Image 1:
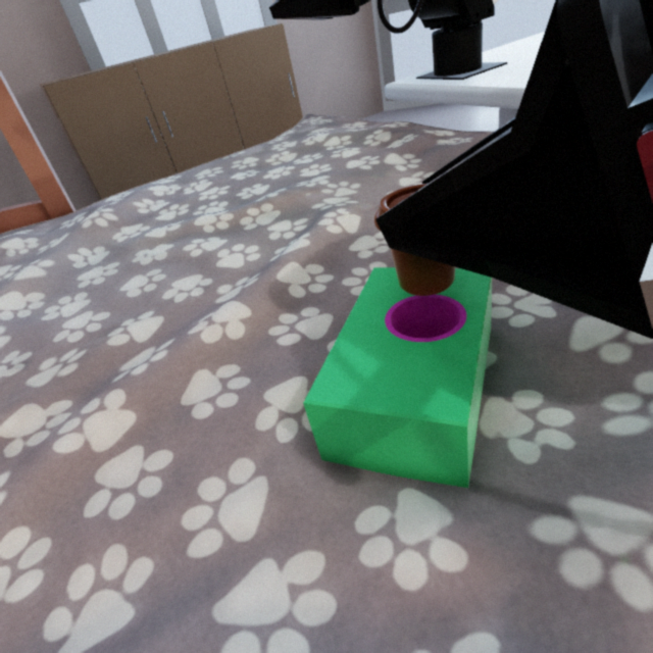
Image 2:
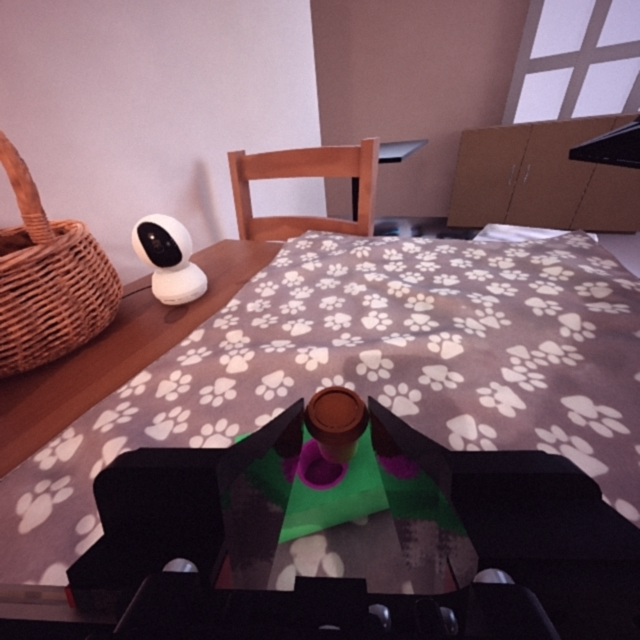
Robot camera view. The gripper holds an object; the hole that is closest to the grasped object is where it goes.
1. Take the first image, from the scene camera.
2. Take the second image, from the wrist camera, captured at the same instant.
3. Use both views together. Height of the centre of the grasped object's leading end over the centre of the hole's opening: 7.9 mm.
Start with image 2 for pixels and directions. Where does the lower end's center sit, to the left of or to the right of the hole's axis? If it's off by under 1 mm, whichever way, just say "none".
right
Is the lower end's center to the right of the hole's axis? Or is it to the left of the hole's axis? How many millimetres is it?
right, 9.8 mm
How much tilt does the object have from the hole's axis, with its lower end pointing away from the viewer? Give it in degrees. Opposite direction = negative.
-1
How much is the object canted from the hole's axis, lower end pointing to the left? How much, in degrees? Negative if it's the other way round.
1
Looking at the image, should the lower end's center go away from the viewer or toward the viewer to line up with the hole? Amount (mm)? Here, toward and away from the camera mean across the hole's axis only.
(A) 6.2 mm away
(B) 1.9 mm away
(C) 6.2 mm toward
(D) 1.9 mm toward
D
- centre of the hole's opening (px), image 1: (424, 316)
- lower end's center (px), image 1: (426, 282)
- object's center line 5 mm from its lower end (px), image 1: (425, 270)
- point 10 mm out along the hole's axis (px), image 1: (422, 293)
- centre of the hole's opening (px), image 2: (321, 460)
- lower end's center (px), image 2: (338, 446)
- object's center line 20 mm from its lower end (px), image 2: (336, 423)
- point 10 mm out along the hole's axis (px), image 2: (319, 451)
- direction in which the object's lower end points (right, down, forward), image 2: [0.08, 0.83, 0.55]
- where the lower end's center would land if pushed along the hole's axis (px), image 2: (339, 454)
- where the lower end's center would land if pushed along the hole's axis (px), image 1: (428, 300)
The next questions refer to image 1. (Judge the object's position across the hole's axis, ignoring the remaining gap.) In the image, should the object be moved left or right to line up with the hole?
Left
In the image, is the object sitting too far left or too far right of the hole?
Right
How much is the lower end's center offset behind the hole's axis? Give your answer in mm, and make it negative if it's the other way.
9.9
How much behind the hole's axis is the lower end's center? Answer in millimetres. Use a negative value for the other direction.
9.9
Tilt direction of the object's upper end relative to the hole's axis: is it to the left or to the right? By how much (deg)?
left, 1°
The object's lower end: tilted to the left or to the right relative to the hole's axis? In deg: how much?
right, 1°
